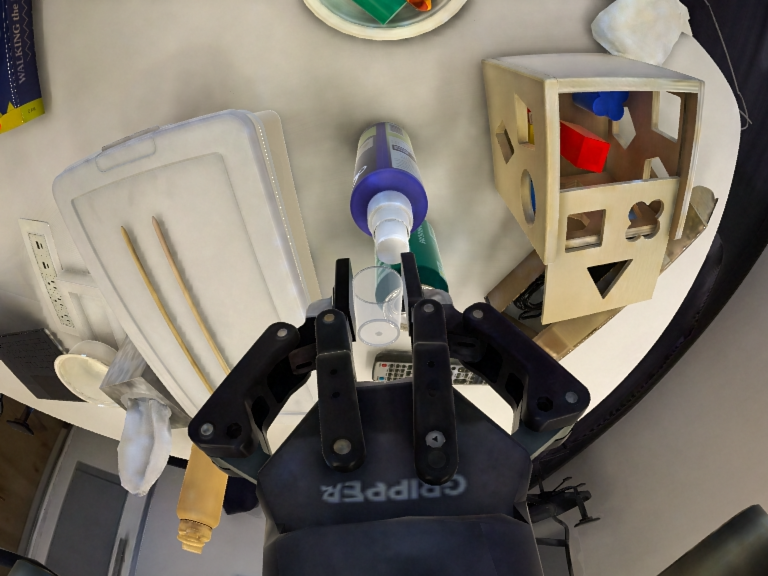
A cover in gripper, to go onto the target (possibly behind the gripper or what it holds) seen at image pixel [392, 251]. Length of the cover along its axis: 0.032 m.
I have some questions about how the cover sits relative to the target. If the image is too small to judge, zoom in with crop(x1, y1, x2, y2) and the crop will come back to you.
crop(290, 210, 460, 380)
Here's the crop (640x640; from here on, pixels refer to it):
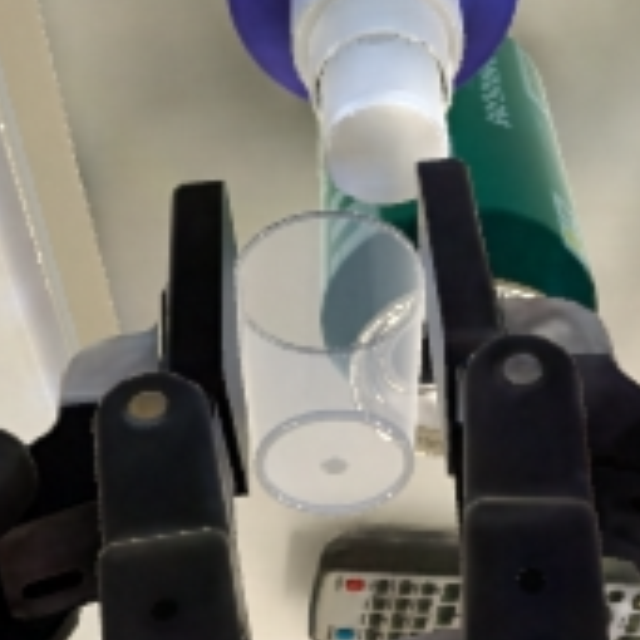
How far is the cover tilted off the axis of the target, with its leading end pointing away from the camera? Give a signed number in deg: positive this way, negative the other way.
-4
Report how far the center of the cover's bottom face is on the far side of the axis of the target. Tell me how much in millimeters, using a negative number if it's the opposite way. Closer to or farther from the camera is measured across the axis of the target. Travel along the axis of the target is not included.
8
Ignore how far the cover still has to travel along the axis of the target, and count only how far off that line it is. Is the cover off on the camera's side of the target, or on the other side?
the other side
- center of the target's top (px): (386, 156)
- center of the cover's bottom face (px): (328, 283)
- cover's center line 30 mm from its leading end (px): (334, 457)
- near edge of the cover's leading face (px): (323, 208)
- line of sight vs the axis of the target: 33°
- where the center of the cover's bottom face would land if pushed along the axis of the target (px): (327, 207)
